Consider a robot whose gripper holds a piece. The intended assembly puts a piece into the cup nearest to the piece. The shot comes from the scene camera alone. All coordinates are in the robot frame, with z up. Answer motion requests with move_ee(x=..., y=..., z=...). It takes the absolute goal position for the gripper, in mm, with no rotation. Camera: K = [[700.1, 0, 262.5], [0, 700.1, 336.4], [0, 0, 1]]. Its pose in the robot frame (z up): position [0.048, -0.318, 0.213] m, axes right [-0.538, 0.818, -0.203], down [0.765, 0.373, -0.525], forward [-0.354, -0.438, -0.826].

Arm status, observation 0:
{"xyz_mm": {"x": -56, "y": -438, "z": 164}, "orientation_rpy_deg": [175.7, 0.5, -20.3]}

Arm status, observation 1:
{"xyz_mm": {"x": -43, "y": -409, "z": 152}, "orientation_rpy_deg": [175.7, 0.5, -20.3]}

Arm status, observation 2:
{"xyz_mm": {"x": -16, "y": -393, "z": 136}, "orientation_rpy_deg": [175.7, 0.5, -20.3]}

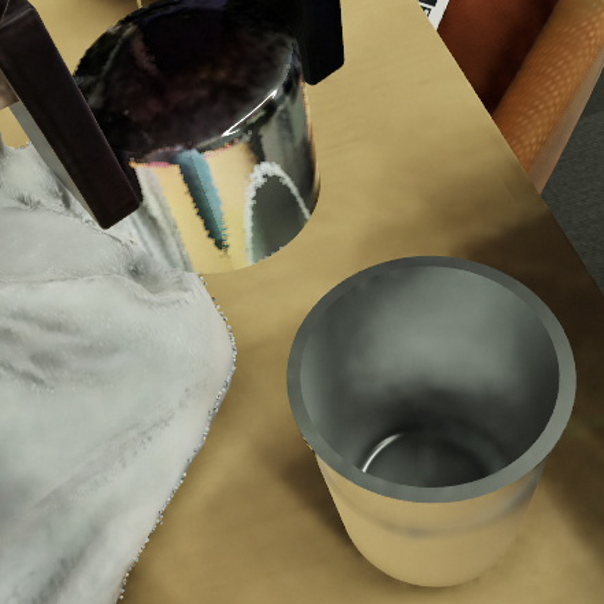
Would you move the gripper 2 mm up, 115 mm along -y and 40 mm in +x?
move_ee(x=24, y=-508, z=138)
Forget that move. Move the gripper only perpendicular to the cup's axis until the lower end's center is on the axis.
move_ee(x=-16, y=-352, z=136)
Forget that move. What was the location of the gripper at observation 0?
{"x": -56, "y": -438, "z": 164}
